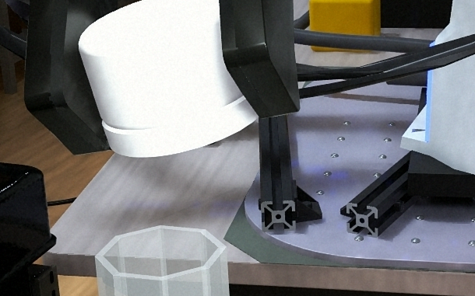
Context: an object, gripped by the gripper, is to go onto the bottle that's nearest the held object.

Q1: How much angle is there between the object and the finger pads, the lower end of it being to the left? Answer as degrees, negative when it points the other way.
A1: 0
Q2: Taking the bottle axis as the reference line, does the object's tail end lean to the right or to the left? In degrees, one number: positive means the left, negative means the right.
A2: 13
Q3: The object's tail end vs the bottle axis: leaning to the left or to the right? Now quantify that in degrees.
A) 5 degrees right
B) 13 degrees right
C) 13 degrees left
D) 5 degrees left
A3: C
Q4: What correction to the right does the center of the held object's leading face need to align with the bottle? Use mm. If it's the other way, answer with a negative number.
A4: -6.8
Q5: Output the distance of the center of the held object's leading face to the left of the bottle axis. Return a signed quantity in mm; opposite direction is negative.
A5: -6.8
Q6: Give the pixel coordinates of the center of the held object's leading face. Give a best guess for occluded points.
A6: (189, 120)
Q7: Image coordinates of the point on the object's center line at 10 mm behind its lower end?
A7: (173, 68)
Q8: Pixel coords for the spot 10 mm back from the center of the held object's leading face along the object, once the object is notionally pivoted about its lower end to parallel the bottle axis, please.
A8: (186, 65)
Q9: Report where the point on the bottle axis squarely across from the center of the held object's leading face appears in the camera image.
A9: (150, 121)
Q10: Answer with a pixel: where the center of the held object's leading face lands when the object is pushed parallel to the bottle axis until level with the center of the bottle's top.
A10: (198, 250)
